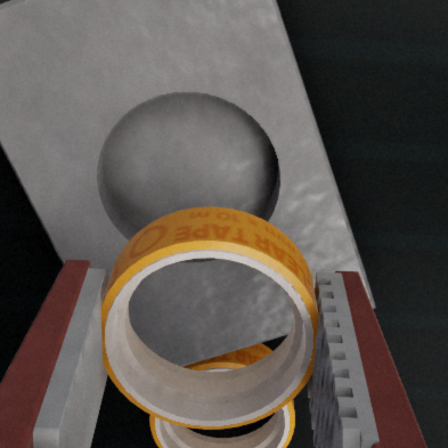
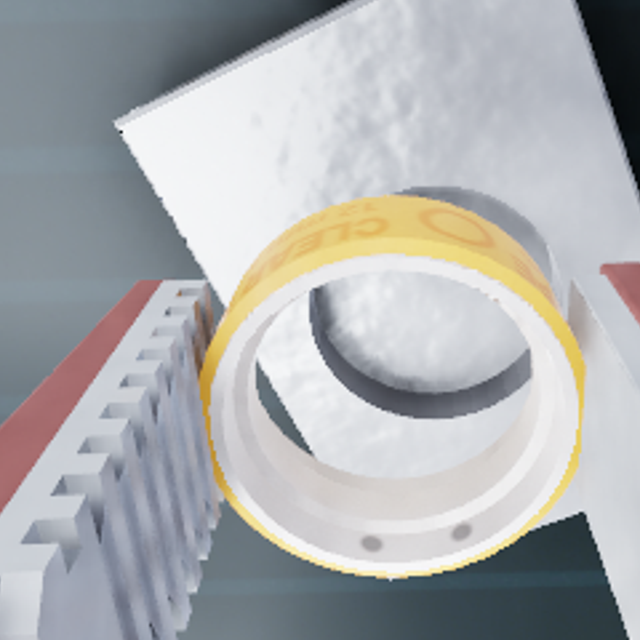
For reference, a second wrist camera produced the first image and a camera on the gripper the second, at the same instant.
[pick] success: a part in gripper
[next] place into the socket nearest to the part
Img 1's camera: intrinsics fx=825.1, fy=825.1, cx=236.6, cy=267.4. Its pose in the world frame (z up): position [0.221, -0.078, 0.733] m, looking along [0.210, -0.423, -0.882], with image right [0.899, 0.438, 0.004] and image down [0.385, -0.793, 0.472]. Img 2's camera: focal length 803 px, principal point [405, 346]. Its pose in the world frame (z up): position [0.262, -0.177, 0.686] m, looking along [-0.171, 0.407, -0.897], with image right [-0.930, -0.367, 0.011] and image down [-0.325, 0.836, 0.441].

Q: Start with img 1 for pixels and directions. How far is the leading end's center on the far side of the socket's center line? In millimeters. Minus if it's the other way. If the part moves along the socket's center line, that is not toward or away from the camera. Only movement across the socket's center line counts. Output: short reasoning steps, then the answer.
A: Img 1: leading end at [211, 299], socket at [188, 181]
Img 2: leading end at [393, 358], socket at [435, 310]
Let g be the gap along the axis, d the offset away from img 1's camera, and s the offset to the right in img 1
s ≈ 5.9 mm
In img 1 it looks 18.8 mm out along the axis: 0.38 g + 0.92 d - 0.04 s = 18.8
In img 2 it looks 4.4 mm out along the axis: 0.4 g - 0.91 d - 0.12 s = 4.4
Solving: g = 30.9 mm, d = 7.9 mm
=> +7.9
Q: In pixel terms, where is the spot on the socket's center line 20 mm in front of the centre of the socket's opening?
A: [183, 225]
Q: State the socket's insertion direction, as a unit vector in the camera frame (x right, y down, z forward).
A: [0.00, -0.47, 0.88]
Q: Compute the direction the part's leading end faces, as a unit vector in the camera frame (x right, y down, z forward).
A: [0.00, -0.47, 0.88]
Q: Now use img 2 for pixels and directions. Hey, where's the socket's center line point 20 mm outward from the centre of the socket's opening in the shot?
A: [442, 378]
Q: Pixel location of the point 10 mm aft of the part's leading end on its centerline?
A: [394, 409]
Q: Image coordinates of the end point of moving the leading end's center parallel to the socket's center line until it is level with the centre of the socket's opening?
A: [394, 256]
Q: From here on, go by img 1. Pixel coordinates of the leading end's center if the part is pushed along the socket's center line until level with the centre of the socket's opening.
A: [215, 221]
